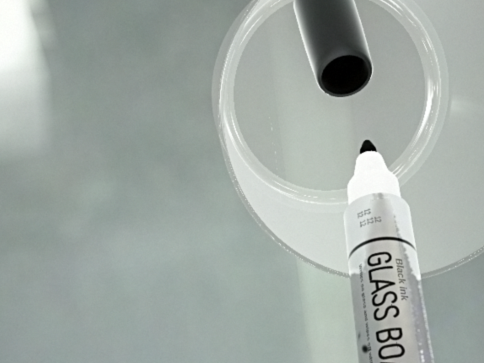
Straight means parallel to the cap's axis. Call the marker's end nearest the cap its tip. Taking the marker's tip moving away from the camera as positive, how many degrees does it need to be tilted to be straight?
2°

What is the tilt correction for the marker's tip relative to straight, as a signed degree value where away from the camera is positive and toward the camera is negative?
+2°

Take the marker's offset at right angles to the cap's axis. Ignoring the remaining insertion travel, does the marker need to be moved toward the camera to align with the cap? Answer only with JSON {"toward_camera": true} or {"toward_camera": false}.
{"toward_camera": false}

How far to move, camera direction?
3.3 mm away from the camera.

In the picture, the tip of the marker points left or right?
right

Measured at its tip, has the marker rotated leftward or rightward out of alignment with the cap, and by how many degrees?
Rightward, 7°

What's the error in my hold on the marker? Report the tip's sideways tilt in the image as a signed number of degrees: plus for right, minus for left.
7°
